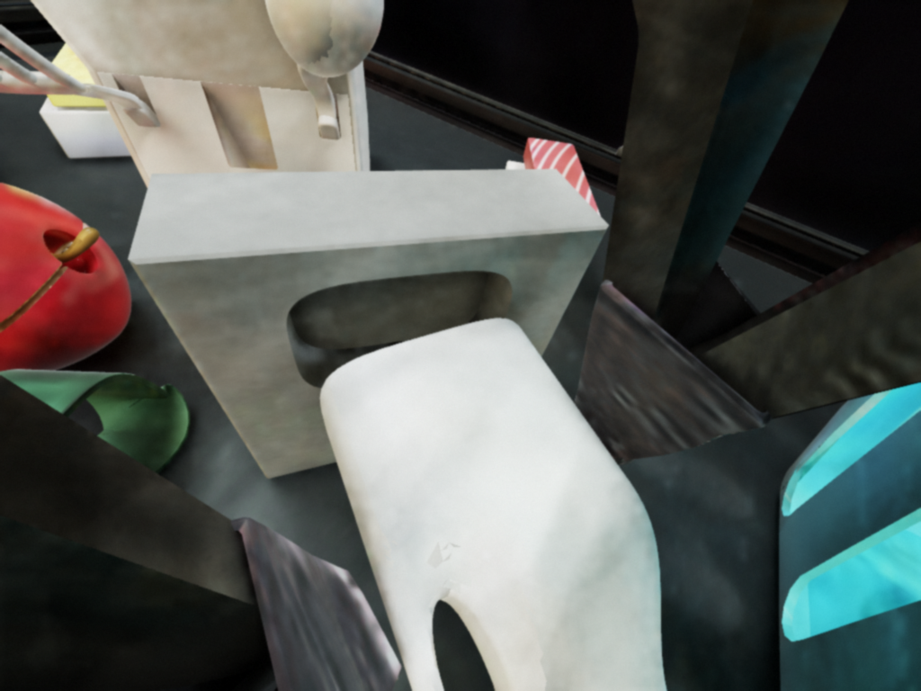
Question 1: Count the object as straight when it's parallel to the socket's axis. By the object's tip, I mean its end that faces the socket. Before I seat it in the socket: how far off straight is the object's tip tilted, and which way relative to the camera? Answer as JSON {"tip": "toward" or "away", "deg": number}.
{"tip": "toward", "deg": 5}

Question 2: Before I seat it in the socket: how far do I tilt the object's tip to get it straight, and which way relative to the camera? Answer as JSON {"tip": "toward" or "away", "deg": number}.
{"tip": "away", "deg": 5}

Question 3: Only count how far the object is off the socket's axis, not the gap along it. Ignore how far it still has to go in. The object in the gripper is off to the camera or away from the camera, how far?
Away from the camera, 5 mm.

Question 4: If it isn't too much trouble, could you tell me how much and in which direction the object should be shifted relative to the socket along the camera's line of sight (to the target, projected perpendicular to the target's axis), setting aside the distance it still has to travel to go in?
5 mm toward the camera

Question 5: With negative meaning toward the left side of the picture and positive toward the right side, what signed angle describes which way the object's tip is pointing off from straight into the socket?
-8°

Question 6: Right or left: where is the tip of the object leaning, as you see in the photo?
left

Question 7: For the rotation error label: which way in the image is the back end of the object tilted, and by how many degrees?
Right, 8°
